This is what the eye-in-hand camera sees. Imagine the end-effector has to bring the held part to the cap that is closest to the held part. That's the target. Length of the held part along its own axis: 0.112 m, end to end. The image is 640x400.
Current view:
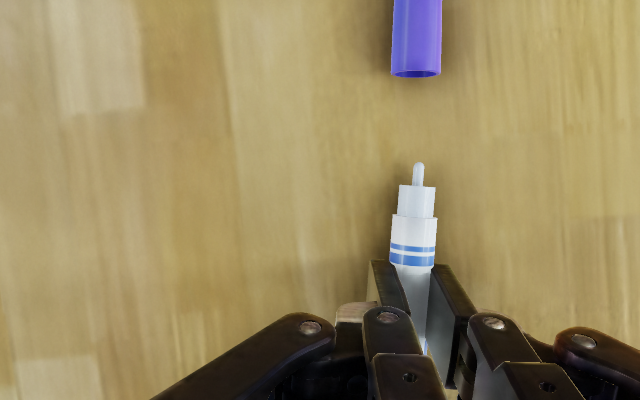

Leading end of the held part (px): [419, 162]
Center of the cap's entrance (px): [415, 74]
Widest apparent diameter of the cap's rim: 42 px
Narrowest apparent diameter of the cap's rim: 7 px
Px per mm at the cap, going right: 3.3
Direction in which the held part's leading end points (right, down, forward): [0.07, -1.00, -0.05]
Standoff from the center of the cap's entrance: 26.9 mm
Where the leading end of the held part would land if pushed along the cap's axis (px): [422, 75]
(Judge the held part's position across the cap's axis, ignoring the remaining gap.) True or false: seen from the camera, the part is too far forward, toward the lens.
False
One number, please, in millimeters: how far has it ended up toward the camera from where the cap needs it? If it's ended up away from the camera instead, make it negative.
-3.5 mm
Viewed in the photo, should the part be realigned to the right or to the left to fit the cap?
Left
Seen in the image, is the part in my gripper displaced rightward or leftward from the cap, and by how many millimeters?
Rightward, 2.2 mm
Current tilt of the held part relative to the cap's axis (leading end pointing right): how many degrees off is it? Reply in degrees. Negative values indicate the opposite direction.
+3
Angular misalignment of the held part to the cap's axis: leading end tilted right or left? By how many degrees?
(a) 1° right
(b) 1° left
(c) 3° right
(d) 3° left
c
